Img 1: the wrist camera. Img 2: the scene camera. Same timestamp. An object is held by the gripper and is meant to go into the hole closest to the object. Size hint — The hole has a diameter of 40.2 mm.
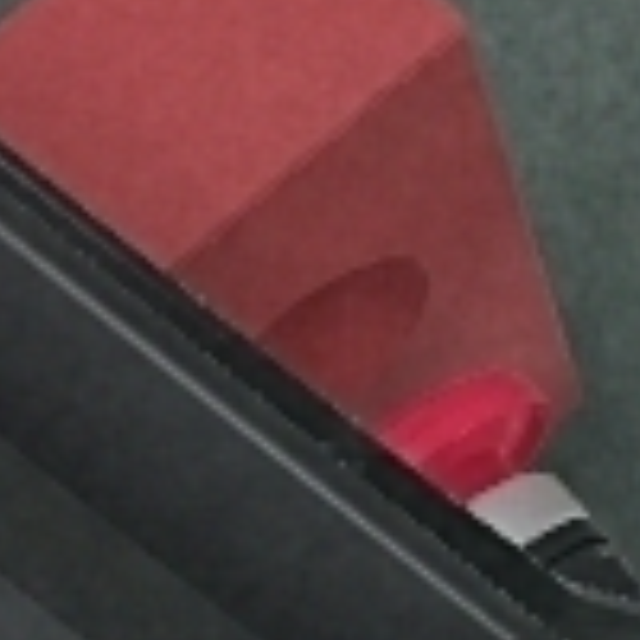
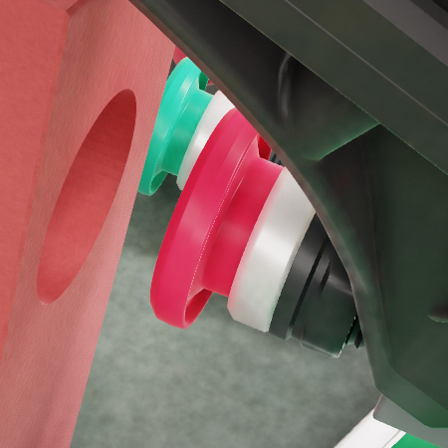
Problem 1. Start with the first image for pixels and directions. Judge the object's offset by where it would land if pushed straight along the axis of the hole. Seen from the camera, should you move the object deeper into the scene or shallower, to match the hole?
Deeper
